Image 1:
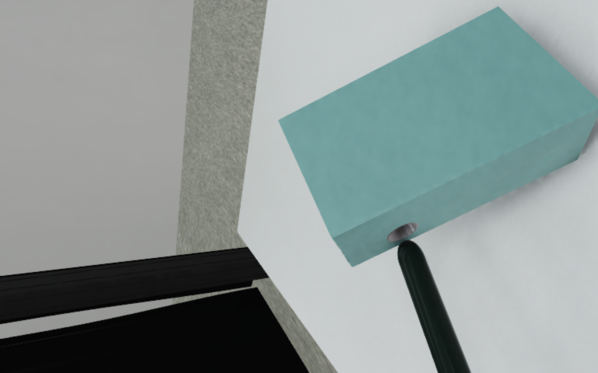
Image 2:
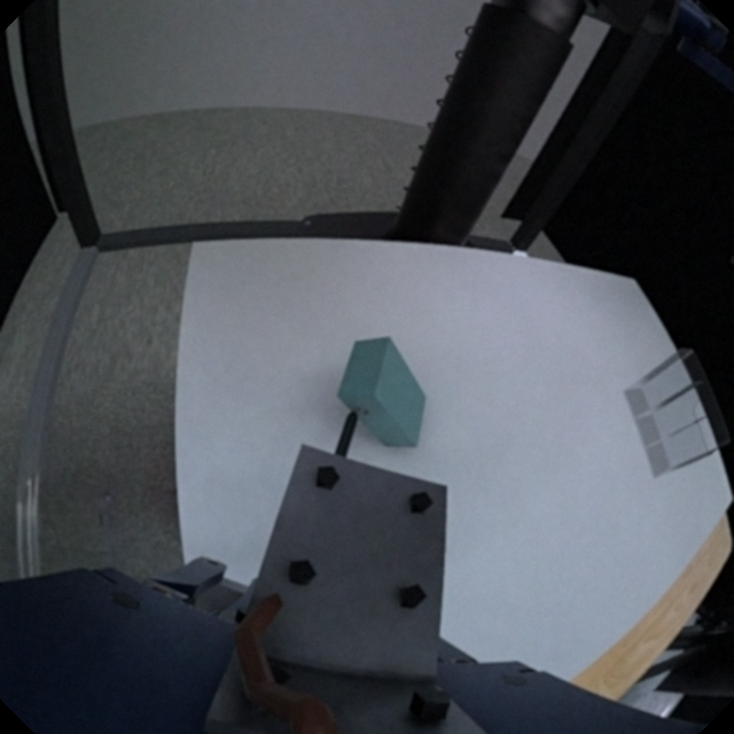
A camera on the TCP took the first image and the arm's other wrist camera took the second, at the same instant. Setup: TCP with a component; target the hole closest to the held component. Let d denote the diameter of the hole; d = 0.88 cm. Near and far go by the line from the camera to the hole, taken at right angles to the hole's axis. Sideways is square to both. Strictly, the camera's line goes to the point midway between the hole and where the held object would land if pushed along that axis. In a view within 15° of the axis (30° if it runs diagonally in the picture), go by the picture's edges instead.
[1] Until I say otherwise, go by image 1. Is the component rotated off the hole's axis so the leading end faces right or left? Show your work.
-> Leading end at [404, 240]
30 mm back along its center line: [443, 343]
If it were straight, that would be at [460, 339]
The difference has a component of 16.2 px left
At about 3.99 px/mm, that's 16.2 / 3.99 = 4.1 mm
Its back end leans asin(4.1 / 30) = 8° that way, so its leading end points right
So: right
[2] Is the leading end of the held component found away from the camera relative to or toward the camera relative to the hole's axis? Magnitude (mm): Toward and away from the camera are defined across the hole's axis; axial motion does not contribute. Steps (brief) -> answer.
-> Image 1: leading end at [404, 240], hole at [402, 232]
Image 2: leading end at [354, 411], hole at [361, 411]
Let g be the gap along the axis, d the offset away from image 1's camera, and s the offset to the right in image 1
s ≈ -0.6 mm
In image 1 it looks 2.4 mm out along the axis: 0.93 g + 0.36 d = 2.4
In image 2 it looks -4.3 mm across the axis (right is positive): -0.77 d + 0.63 s = -4.3
Solving: g = 0.6 mm, d = 5.1 mm
So: away, 5.1 mm
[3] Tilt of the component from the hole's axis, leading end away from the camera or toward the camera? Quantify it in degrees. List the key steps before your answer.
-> If it were straight, the component would be seen about 70° from end-on
It's seen about 65° from end-on
Its back end leans 70 - 65 = 5° toward the camera, so its leading end points away from the camera
So: away, 5°
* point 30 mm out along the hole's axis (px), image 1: [459, 333]
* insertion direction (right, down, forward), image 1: [-0.34, -0.77, 0.54]
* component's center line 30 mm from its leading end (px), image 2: [341, 452]
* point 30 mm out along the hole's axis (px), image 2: [349, 455]
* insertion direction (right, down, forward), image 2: [0.23, -0.81, 0.54]
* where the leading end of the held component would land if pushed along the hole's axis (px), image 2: [354, 410]
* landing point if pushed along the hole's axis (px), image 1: [403, 239]
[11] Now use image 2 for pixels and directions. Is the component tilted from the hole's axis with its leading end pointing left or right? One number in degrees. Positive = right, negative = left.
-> 1
